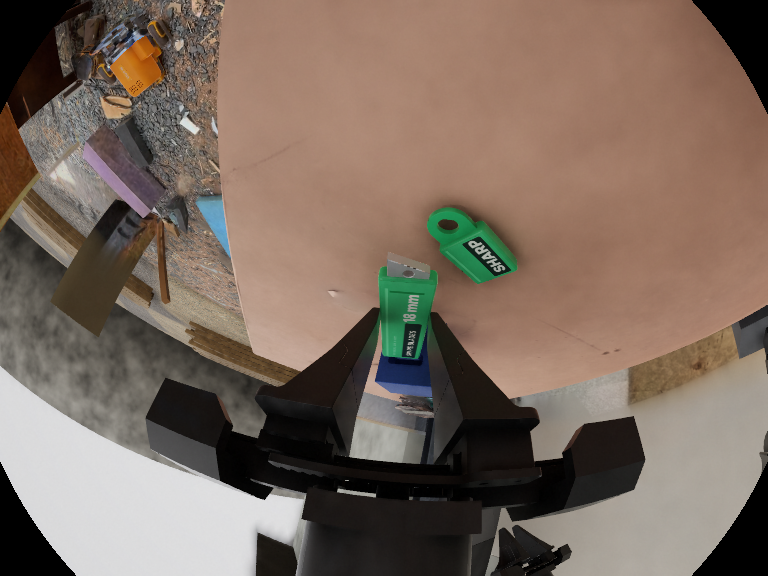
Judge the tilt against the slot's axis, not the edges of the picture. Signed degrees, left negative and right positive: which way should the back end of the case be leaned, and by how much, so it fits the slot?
-20°
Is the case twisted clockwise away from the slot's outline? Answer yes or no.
No
